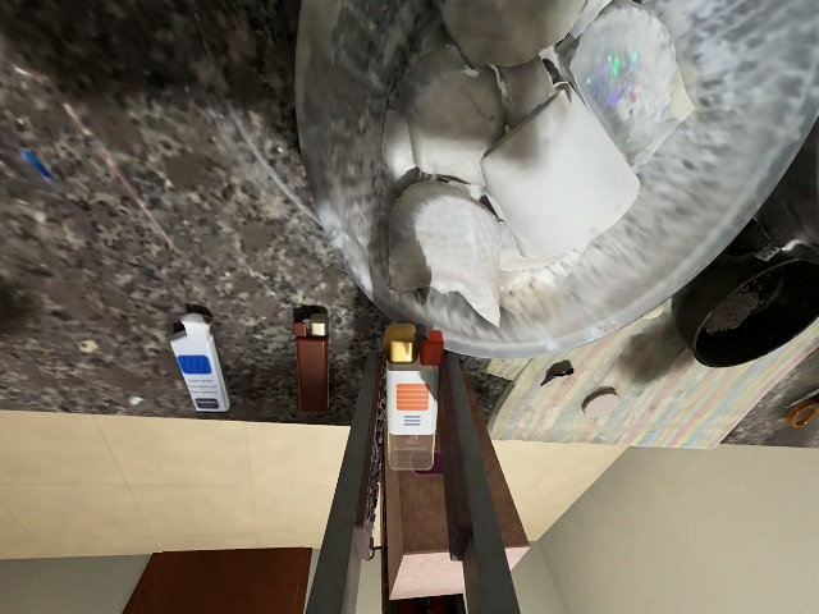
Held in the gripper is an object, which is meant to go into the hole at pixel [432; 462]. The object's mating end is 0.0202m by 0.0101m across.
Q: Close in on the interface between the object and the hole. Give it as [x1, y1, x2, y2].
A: [270, 310, 510, 550]
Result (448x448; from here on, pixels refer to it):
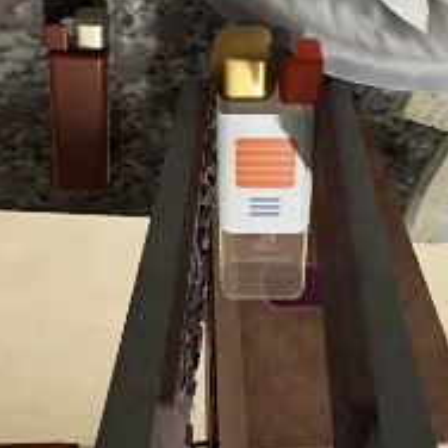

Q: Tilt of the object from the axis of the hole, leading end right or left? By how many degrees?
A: Right, 8°

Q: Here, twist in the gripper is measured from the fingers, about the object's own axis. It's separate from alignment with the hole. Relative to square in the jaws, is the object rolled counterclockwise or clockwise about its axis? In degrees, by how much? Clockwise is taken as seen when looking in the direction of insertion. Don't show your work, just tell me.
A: Counterclockwise, 1°

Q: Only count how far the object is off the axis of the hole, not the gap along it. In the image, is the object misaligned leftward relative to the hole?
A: Yes

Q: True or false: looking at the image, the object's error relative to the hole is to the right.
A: False

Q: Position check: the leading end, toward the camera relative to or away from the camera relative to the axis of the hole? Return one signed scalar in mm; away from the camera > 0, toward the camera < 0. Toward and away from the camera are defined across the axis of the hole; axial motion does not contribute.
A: -13.9

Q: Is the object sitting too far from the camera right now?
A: No
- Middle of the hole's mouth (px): (303,285)
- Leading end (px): (262,284)
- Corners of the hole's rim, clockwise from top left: (263,266), (335,265), (345,305), (267,307)
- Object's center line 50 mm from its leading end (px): (265,129)
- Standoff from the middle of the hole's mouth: 15.5 mm
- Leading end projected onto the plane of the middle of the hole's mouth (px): (253,318)
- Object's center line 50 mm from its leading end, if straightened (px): (299,141)
